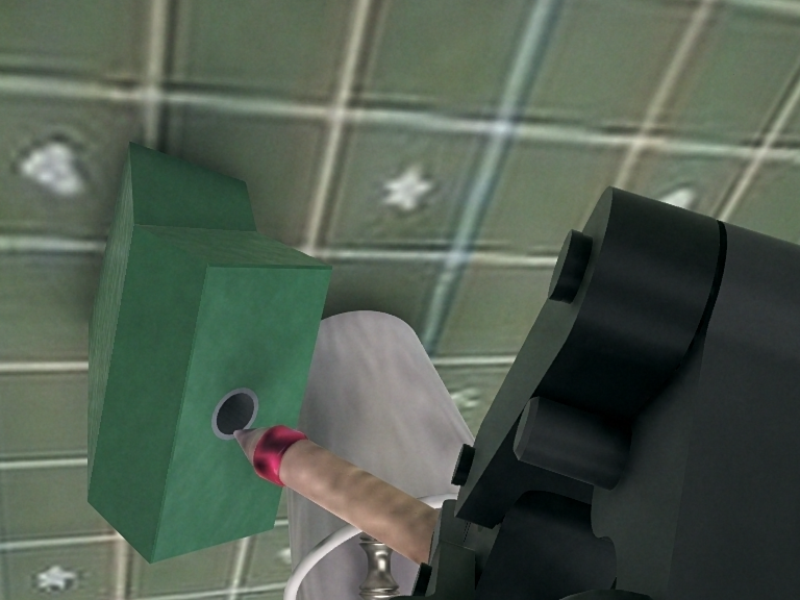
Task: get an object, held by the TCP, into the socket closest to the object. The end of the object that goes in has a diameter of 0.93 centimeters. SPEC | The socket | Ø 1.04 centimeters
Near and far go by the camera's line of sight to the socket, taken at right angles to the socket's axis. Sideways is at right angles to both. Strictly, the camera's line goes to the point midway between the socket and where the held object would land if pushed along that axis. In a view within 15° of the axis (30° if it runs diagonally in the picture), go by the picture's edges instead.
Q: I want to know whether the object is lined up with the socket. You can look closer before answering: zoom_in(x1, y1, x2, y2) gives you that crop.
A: zoom_in(110, 360, 320, 570)
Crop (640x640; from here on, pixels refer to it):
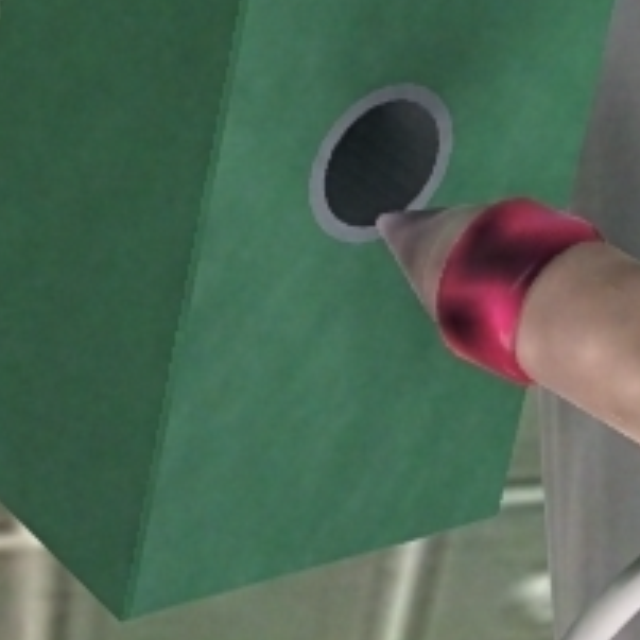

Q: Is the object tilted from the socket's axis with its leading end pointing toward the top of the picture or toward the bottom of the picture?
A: down

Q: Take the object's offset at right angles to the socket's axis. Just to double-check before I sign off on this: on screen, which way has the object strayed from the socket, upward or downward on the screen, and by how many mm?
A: Downward, 3.4 mm

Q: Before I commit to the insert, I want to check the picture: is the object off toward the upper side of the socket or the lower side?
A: It's off toward the lower side in the picture.

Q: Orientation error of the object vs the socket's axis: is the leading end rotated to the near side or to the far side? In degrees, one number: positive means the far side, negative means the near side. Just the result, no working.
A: -4

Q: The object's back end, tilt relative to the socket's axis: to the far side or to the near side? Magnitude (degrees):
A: far side, 4 deg

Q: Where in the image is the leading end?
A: (380,219)

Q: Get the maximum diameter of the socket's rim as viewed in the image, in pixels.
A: 142 px

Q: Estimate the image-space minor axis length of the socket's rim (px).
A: 97 px

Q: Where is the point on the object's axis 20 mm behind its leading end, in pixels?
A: (575,326)

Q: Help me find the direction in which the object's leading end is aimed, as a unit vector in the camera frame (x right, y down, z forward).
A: [-0.79, -0.29, 0.55]

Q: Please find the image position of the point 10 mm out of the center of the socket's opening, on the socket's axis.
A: (463,220)

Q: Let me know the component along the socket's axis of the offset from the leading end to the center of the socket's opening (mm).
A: 3.0 mm

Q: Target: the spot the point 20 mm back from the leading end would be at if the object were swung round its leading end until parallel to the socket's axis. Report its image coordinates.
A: (549,341)

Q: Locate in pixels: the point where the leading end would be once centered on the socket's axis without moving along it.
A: (406,179)

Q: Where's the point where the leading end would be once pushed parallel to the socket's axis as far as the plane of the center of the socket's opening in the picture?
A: (357,202)
